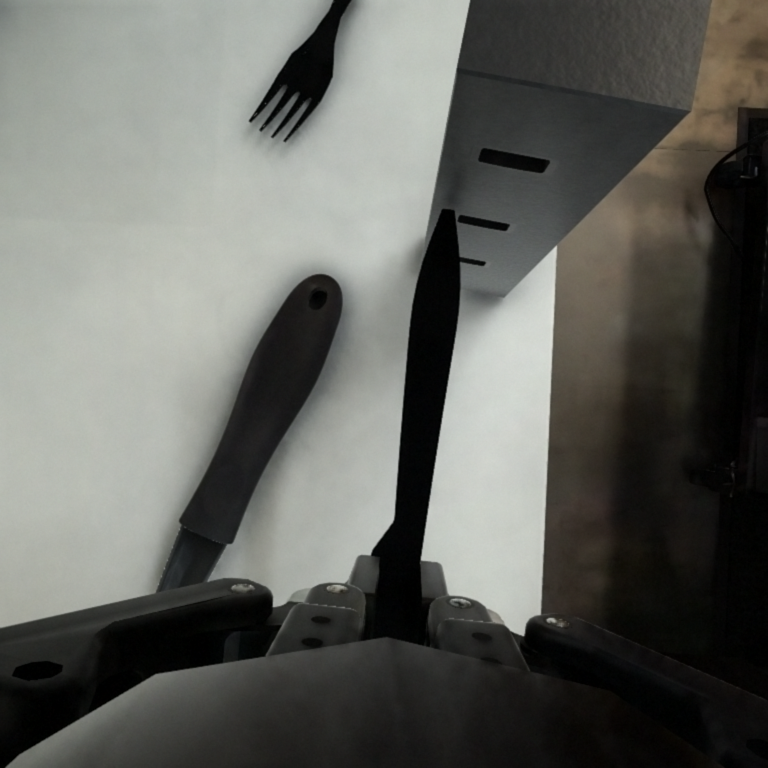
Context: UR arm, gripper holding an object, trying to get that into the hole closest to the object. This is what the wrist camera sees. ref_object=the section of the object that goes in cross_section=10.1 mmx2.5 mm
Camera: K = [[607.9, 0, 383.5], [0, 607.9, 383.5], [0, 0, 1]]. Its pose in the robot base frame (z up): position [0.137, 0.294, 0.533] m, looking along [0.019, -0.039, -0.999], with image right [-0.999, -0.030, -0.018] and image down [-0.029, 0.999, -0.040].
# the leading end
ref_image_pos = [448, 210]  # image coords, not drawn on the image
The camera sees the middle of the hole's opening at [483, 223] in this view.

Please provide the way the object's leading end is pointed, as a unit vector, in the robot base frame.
[-0.09, -1.00, -0.01]
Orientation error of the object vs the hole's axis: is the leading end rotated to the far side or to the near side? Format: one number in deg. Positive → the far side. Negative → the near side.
1
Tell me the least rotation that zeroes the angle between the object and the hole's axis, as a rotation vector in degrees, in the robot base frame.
[-1, 0, -4]
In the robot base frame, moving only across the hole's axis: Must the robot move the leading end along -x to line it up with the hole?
yes
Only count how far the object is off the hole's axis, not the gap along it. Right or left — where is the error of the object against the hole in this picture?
Left
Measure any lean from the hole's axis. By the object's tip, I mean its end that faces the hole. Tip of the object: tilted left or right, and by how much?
Left by 5°
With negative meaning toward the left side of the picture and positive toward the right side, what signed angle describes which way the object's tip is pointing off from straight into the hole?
-5°
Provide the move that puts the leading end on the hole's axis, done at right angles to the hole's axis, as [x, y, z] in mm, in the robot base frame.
[-11.1, 1.9, -9.8]
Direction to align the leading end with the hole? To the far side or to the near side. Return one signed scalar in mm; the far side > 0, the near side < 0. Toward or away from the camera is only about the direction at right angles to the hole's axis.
10.4
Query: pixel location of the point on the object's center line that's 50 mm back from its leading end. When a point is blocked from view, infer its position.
[427, 385]
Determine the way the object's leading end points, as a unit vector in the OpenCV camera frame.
[0.12, -0.99, 0.05]
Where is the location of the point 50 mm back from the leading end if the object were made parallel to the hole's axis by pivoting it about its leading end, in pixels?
[413, 383]
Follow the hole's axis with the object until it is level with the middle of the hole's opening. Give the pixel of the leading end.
[449, 205]
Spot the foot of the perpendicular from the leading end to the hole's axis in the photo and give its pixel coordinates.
[482, 227]
